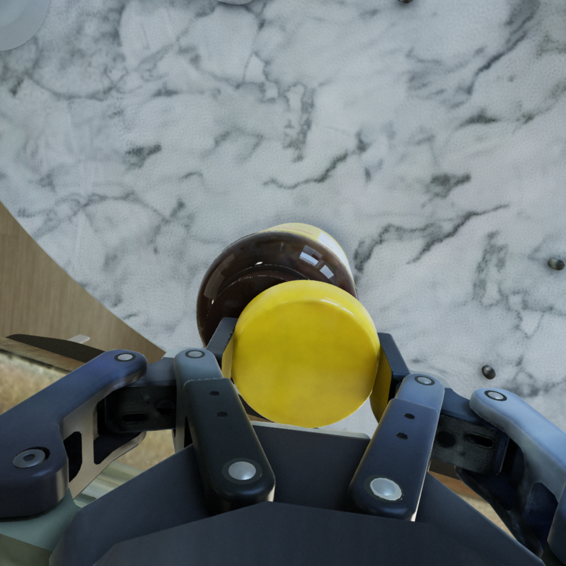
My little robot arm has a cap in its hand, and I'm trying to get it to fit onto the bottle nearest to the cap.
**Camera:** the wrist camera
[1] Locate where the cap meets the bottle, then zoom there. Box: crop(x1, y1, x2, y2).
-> crop(140, 180, 450, 490)
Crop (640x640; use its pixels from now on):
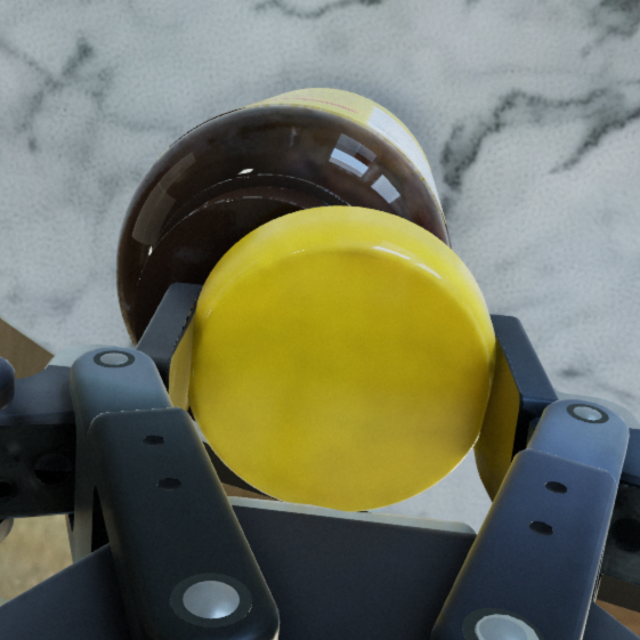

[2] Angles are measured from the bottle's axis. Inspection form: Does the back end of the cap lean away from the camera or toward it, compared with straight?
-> The back end leans 8° away from the camera.
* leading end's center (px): (340, 346)
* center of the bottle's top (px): (255, 322)
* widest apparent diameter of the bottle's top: 252 px
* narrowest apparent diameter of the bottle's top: 236 px
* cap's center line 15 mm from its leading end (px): (339, 387)
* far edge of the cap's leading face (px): (291, 465)
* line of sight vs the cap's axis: 28°
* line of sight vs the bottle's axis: 19°
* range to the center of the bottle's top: 18.1 cm
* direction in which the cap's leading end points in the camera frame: [0.06, -0.33, 0.94]
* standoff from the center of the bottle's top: 5.1 mm
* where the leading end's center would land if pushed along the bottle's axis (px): (341, 338)
